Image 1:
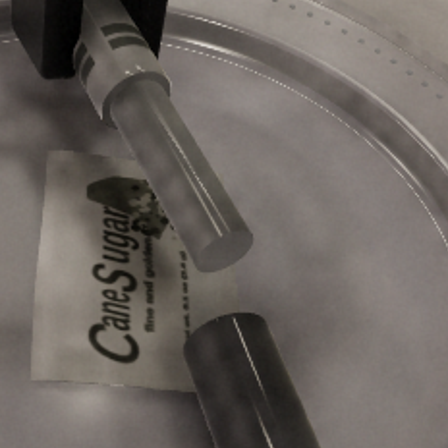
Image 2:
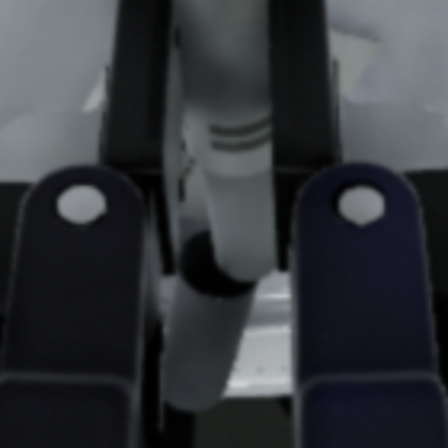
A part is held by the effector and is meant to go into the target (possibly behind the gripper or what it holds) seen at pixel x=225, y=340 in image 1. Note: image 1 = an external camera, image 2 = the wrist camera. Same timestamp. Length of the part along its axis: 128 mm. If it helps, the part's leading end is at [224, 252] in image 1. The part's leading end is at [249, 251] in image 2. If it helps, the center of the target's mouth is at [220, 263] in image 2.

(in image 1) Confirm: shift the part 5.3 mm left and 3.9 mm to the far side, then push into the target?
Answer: No. Swing the part's back end 6 deg right and 10 deg to the far side, pivoting on its leading end. Then make that move, and push it straight in.
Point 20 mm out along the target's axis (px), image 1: [189, 250]
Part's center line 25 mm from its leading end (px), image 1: [161, 144]
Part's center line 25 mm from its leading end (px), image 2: [242, 173]
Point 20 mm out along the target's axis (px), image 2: [236, 197]
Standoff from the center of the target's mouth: 13.5 mm
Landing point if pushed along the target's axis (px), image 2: [237, 293]
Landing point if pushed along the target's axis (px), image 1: [251, 315]
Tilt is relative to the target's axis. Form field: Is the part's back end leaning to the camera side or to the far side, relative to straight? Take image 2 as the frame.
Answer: The back end leans 8° to the camera side.
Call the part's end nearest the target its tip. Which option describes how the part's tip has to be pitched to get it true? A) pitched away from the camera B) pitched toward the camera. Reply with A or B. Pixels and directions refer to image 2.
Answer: B
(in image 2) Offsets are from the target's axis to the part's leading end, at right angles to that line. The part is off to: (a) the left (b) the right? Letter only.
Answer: b
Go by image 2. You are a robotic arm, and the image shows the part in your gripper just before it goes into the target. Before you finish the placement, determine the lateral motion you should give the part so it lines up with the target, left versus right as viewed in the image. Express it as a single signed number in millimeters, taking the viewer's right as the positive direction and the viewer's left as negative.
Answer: -4.1 mm
